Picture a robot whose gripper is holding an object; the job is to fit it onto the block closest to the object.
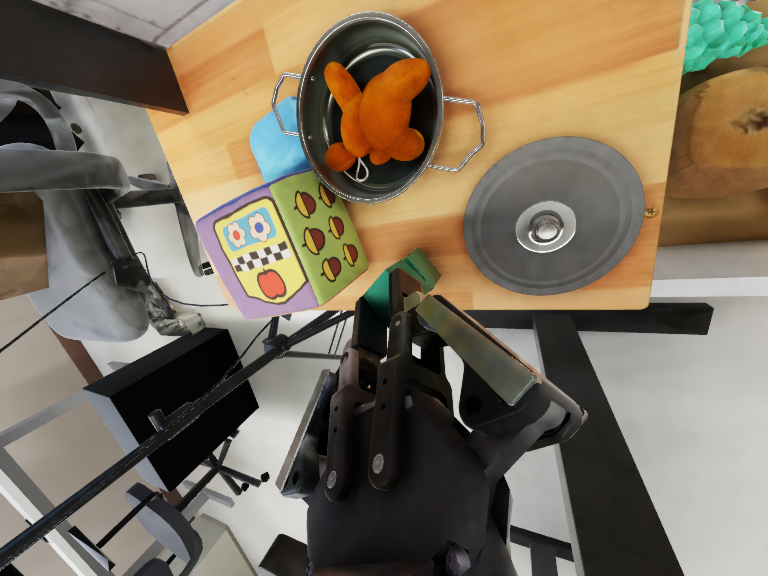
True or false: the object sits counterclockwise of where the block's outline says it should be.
True.
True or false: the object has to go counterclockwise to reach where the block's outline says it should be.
False.
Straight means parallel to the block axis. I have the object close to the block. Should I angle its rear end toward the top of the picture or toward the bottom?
Bottom
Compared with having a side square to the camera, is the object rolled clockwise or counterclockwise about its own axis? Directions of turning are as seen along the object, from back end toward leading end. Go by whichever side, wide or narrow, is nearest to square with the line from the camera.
Counterclockwise
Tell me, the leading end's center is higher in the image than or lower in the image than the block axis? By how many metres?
Lower, 0.0005 m
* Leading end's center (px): (403, 286)
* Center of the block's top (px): (405, 284)
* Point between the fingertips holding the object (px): (389, 293)
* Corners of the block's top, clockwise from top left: (378, 279), (406, 256), (433, 289), (404, 309)
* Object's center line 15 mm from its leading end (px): (396, 293)
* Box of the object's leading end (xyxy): [377, 258, 432, 313]
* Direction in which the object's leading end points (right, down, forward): [0.41, -0.32, 0.86]
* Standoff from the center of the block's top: 0.0032 m
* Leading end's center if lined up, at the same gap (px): (403, 286)
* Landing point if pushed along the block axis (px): (405, 285)
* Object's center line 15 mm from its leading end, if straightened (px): (396, 295)
